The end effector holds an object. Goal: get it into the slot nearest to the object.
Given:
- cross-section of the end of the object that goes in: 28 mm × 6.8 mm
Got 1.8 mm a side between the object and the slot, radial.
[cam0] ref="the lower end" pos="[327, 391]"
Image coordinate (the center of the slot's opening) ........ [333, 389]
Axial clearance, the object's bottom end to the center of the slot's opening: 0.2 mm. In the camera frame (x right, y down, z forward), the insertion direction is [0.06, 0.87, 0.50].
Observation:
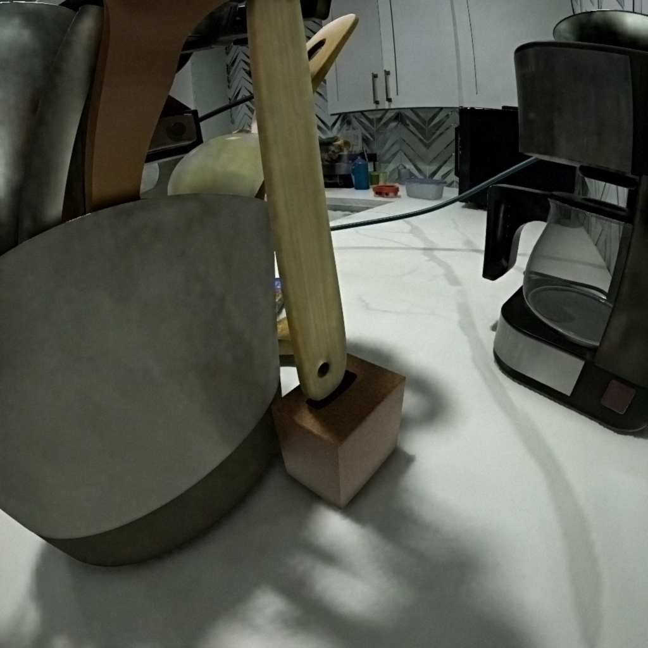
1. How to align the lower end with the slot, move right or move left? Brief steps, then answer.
Lower end at [327, 391], slot at [333, 389]
Gap along the axis ≈ 0.2 mm
Pushed straight in, it lands at [327, 391]
Its miss has a component of 6.6 px left
Scale that way ≈ 2.05 px/mm
Offset = 6.6 / 2.05 = 3.2 mm
Answer: right
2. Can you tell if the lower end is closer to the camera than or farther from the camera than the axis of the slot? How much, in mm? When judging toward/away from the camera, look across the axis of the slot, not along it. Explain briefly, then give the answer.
Lower end at [327, 391], slot at [333, 389]
Gap along the axis ≈ 0.2 mm
Pushed straight in, it lands at [327, 391]
Its miss has a component of 2.3 px closer to the camera
Scale that way ≈ 1.35 px/mm
Offset = 2.3 / 1.35 = 1.7 mm
Answer: 1.7 mm closer
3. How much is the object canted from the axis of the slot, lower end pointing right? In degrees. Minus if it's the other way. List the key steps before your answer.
Lower end at [327, 391]
50 mm back along its center line: [316, 301]
If it were straight, that would be at [320, 298]
The difference has a component of 4.3 px left
At about 2.5 px/mm, that's 4.3 / 2.5 = 1.7 mm
Its top leans asin(1.7 / 50) = 2° that way, so its lower end points right
Answer: +2
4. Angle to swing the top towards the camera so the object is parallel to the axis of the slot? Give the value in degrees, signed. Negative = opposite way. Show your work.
Lower end at [327, 391]
50 mm back along its center line: [316, 301]
If it were straight, that would be at [320, 298]
The difference has a component of 2.9 px closer to the camera
At about 1.08 px/mm, that's 2.9 / 1.08 = 2.7 mm
Its top leans asin(2.7 / 50) = 3° that way, so its lower end points farther from the camera
Answer: -3
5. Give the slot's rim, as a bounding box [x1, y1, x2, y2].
[306, 369, 356, 409]
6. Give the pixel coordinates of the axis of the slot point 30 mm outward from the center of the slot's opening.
[330, 337]
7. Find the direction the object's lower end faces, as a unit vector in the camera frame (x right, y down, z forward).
[0.09, 0.83, 0.54]
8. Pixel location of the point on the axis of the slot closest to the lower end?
[333, 388]
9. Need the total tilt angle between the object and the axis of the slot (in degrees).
4
